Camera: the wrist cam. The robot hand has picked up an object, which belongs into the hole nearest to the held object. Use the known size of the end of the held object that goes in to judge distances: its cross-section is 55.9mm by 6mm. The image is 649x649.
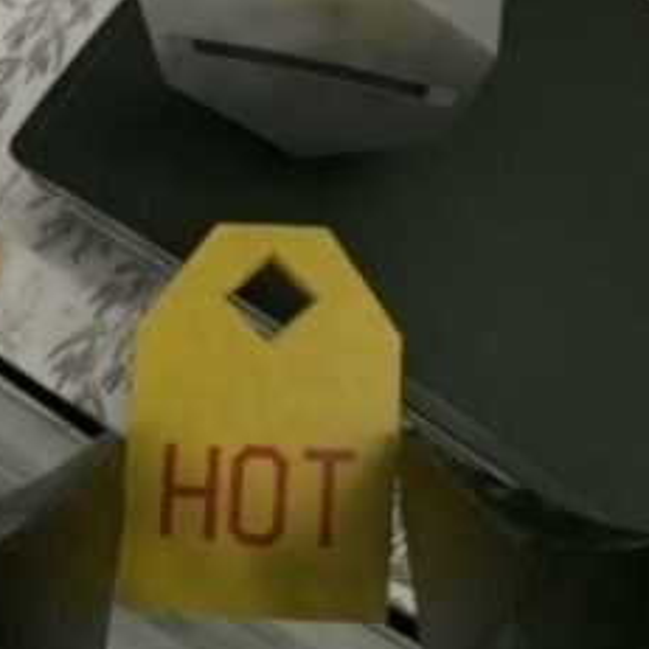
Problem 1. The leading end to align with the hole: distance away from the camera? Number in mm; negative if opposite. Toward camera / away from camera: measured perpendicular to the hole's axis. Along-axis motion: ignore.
-18.9

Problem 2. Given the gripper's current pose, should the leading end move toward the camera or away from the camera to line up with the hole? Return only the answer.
toward

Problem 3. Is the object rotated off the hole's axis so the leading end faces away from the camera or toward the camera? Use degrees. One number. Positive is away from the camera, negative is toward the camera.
+5

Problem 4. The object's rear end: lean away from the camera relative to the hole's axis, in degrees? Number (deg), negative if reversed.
-5

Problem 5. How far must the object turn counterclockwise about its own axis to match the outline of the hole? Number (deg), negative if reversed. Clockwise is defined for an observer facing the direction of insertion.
-2

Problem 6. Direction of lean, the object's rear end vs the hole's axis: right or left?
right

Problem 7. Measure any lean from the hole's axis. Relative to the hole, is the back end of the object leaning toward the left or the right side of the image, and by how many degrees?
Toward the right side, 10 degrees

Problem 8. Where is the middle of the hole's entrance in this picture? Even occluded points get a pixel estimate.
x=309, y=65

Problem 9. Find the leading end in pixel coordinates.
x=272, y=229

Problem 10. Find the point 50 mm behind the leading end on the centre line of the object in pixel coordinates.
x=262, y=434

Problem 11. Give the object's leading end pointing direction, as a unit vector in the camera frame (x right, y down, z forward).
[0.06, -0.99, 0.12]

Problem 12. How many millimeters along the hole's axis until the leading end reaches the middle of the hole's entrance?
36.5 mm

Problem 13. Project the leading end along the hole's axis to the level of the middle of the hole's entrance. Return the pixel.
x=302, y=101
